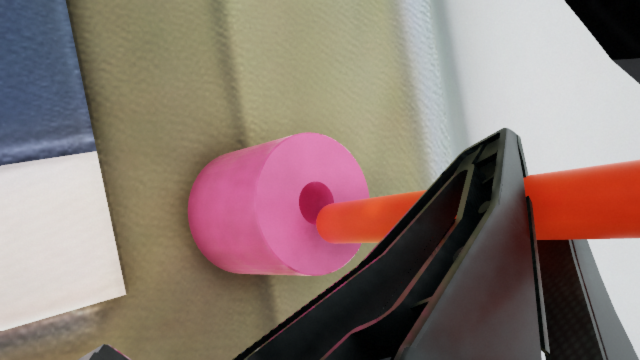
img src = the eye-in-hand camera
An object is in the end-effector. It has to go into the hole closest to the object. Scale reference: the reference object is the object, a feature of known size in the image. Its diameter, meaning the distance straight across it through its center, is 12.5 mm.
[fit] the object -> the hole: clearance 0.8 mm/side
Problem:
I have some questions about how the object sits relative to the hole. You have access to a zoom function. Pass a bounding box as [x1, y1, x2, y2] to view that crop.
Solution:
[230, 110, 470, 350]
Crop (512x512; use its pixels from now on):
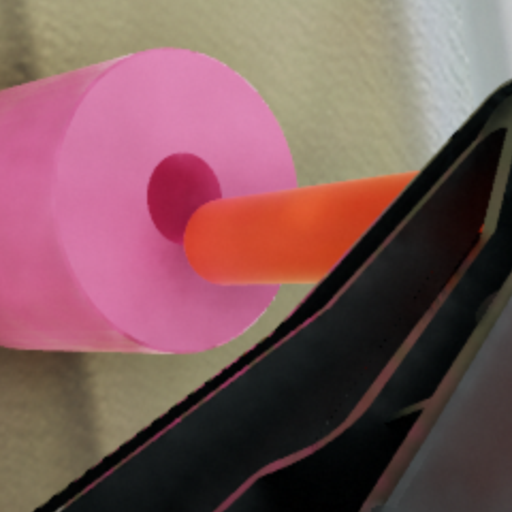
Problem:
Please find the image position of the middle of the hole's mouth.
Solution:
(185, 198)
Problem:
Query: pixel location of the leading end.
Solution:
(220, 242)
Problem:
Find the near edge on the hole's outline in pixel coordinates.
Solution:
(147, 202)
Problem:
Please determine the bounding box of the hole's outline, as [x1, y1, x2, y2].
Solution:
[147, 152, 221, 245]
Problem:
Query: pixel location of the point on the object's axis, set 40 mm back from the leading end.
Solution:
(352, 231)
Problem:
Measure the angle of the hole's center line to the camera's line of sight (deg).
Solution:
37 degrees
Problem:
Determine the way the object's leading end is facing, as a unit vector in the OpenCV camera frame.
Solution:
[-0.38, 0.09, 0.92]
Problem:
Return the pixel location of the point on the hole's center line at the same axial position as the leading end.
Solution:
(213, 195)
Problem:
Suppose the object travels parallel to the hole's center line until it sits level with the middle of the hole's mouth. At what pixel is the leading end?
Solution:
(192, 244)
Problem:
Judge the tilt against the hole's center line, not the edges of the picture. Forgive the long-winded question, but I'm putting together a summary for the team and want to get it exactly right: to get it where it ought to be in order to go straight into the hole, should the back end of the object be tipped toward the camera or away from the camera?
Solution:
Away
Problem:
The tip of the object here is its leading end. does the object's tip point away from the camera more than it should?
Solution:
yes
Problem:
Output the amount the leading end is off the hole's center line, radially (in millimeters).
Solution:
7.0 mm
